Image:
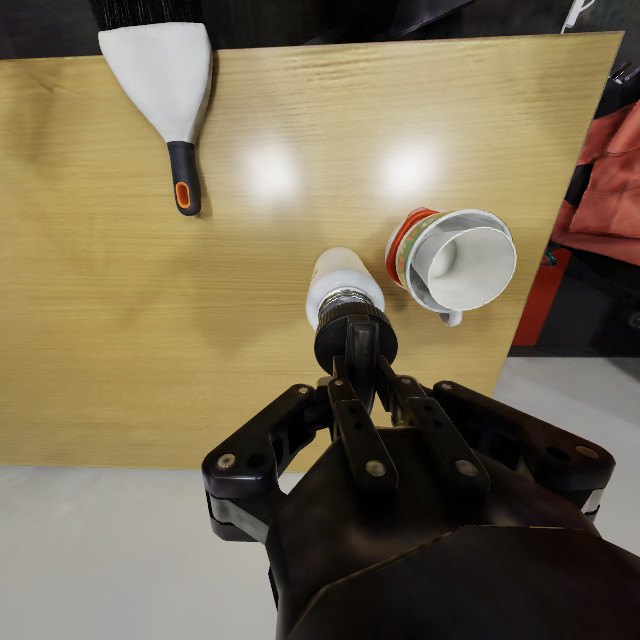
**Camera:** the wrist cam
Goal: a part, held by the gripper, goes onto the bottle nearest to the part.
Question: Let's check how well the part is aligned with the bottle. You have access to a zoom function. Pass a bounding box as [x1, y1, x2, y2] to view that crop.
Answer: [270, 260, 420, 410]
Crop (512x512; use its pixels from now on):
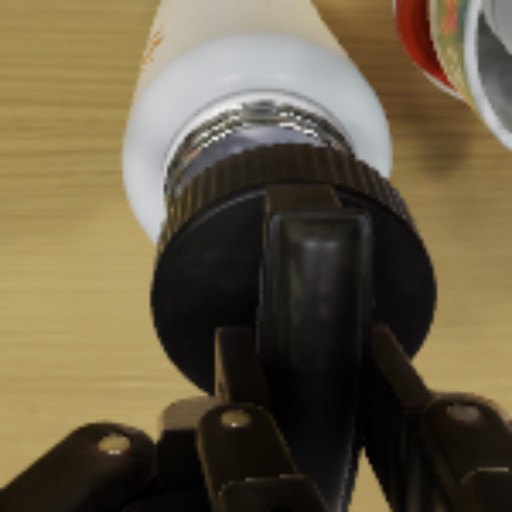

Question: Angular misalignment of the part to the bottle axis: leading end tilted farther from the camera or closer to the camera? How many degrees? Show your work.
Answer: Leading end at [284, 259]
50 mm back along its center line: [303, 386]
If it were straight, that would be at [307, 373]
The difference has a component of 12.5 px farther from the camera
At about 3.98 px/mm, that's 12.5 / 3.98 = 3.1 mm
Its rear end leans asin(3.1 / 50) = 4° that way, so its leading end points closer to the camera
Final answer: closer, 4 degrees

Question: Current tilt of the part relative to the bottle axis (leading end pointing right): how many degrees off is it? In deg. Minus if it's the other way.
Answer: +2

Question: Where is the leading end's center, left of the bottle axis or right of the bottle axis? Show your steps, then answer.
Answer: Leading end at [284, 259], bottle at [265, 214]
Gap along the axis ≈ 28.6 mm
Pushed straight on, it lands at [275, 213]
Its miss has a component of 10.6 px right
Scale that way ≈ 3.41 px/mm
Offset = 10.6 / 3.41 = 3.1 mm
Final answer: right
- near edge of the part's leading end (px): [263, 142]
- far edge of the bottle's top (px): [281, 299]
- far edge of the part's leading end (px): [303, 360]
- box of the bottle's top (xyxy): [166, 121, 364, 299]
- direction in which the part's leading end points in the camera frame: [0.05, -0.47, 0.88]
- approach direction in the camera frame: [0.04, -0.41, 0.91]
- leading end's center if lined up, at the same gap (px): [273, 260]
